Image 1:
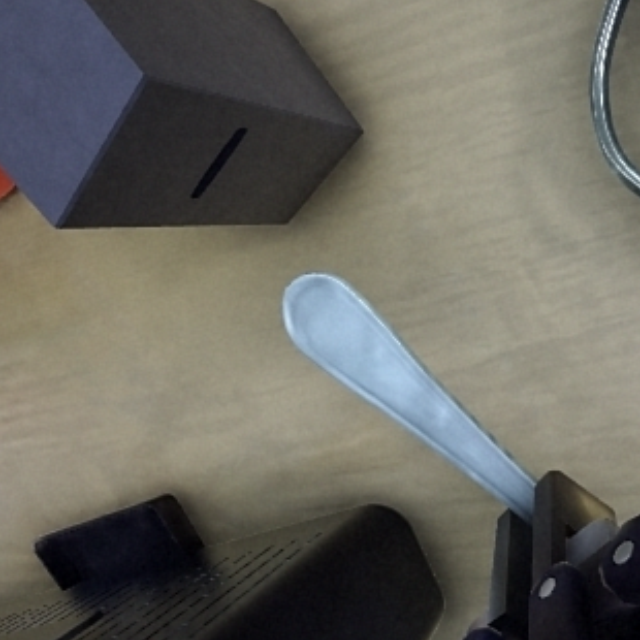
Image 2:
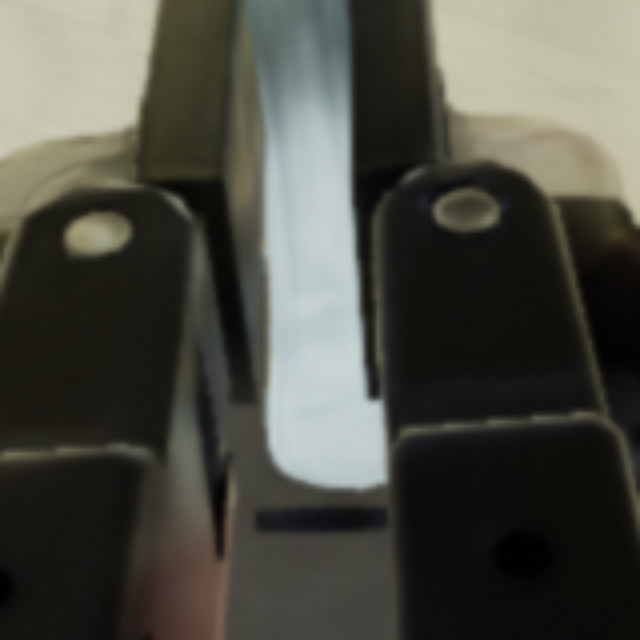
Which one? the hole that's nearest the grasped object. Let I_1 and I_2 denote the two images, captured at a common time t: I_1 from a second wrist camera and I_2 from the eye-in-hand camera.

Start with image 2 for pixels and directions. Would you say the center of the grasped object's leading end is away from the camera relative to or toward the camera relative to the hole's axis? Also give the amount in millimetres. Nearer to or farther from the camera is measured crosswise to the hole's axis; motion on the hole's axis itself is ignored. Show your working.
Image 2: leading end at (359, 480), hole at (327, 519)
Image 1: leading end at (289, 287), hole at (217, 164)
Let g be the gap along the axis, d the offset away from image 2's camera, and s the offset to the right in image 2
s ≈ 3.0 mm
In image 2 it looks 5.5 mm out along the axis: 0.41 g + 0.91 d - 0.01 s = 5.5
In image 1 it looks 24.4 mm out along the axis: 0.9 g + 0.42 d + 0.11 s = 24.4
Solving: g = 30.3 mm, d = -7.6 mm
Final answer: toward, 7.6 mm

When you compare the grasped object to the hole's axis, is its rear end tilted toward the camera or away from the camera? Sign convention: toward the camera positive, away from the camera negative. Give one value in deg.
-1

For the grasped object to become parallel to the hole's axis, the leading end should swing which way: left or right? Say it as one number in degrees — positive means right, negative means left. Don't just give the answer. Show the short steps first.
Leading end at (359, 480)
50 mm back along its center line: (331, 247)
If it were straight, that would be at (413, 270)
The difference has a component of 85.3 px left
At about 9.65 px/mm, that's 85.3 / 9.65 = 8.8 mm
Its rear end leans asin(8.8 / 50) = 10° that way, so its leading end points right
Final answer: -10
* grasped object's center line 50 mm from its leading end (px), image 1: (460, 440)
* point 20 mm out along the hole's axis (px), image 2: (341, 458)
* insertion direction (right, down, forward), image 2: [-0.16, 0.64, 0.75]
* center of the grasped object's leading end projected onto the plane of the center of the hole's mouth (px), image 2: (336, 571)
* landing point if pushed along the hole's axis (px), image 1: (189, 164)
